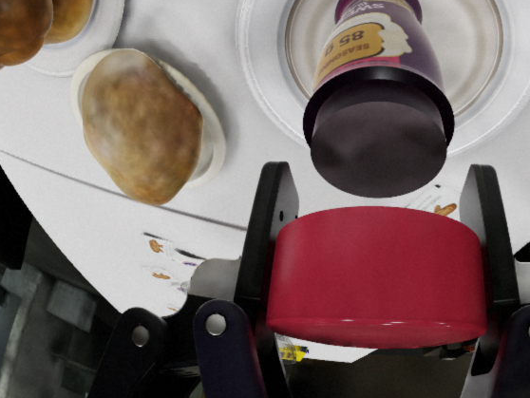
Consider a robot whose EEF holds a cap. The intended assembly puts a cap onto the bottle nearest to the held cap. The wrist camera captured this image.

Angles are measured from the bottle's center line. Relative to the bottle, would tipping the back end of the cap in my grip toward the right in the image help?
Yes

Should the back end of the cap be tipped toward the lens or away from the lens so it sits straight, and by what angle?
Toward the lens, 7°

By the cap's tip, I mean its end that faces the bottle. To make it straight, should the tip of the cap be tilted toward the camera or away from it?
The tip should be tilted 7° away from the camera.

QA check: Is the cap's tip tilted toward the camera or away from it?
The tip is tilted 7° toward the camera.
